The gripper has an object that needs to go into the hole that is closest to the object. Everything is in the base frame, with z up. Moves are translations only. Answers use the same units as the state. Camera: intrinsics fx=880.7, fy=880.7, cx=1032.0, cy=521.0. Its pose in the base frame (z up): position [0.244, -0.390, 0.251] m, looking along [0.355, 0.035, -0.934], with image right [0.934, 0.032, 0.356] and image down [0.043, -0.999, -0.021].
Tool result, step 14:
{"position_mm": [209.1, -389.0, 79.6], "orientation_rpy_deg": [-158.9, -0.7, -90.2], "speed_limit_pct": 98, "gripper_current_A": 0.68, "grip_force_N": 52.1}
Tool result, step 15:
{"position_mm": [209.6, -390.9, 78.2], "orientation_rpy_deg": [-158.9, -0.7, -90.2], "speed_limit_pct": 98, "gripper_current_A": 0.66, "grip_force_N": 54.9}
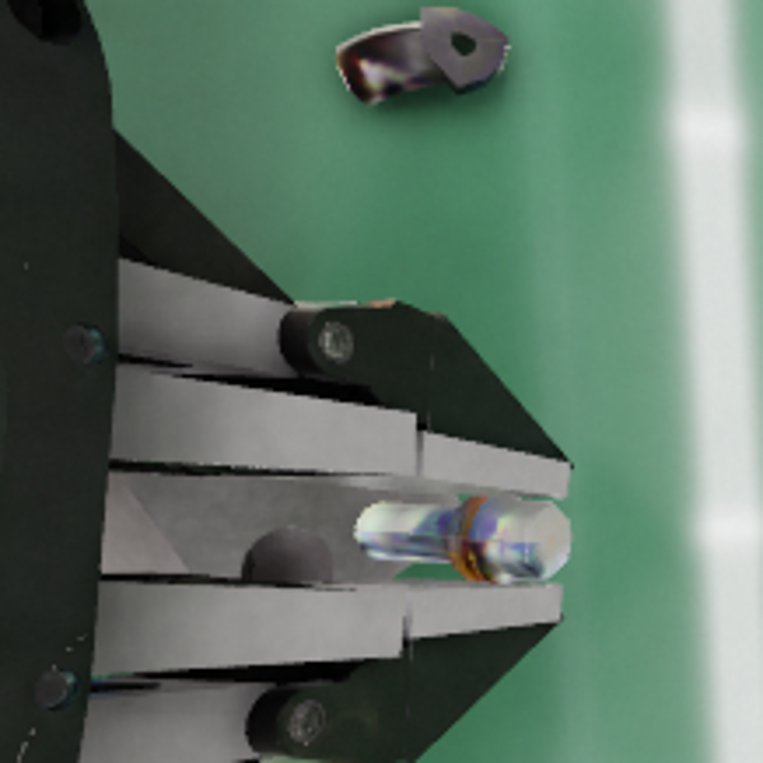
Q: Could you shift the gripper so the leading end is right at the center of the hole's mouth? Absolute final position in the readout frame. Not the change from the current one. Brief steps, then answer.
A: Now at [209.6, -390.9, 78.2]
Move by [-14.8, -7.6, -9.8]
x: 209.6 - 14.8 = 194.8
y: -390.9 - 7.6 = -398.5
z: 78.2 - 9.8 = 68.4
Final answer: [194.8, -398.5, 68.4]
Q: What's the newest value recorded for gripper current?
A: 0.66 A
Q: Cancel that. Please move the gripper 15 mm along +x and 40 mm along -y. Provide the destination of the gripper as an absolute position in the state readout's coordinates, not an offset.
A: [224.6, -430.9, 78.2]
